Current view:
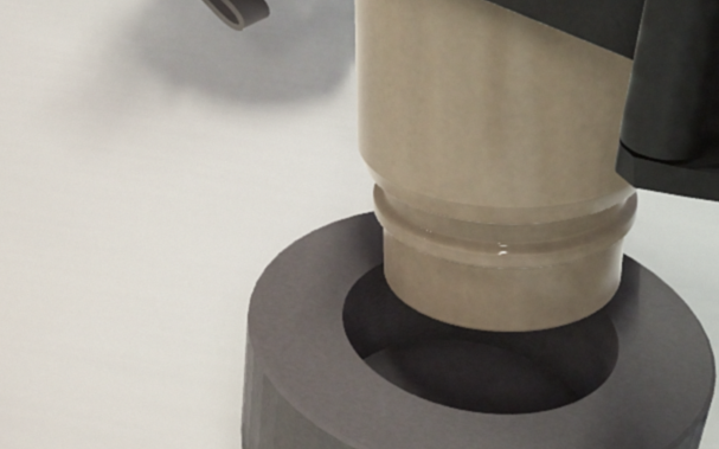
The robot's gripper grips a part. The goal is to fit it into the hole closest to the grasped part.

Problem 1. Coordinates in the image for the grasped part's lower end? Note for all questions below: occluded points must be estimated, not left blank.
(500, 269)
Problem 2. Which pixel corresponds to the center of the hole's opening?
(479, 325)
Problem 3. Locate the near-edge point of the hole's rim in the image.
(464, 410)
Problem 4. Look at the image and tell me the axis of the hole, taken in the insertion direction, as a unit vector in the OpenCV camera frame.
[-0.06, 0.84, 0.53]
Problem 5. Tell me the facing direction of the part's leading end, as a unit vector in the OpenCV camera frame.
[0.04, 0.88, 0.47]
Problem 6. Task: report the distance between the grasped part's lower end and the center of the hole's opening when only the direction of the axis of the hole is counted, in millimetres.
4.1
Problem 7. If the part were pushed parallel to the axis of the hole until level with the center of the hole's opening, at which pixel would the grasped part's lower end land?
(497, 286)
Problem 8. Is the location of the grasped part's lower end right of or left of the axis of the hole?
Right
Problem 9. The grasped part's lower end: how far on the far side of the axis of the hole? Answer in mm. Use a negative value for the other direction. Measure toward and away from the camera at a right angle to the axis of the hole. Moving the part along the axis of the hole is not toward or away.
14.3
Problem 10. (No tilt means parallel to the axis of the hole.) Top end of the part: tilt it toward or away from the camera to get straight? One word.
toward
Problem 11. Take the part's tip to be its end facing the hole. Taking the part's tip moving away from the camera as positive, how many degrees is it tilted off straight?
-3°
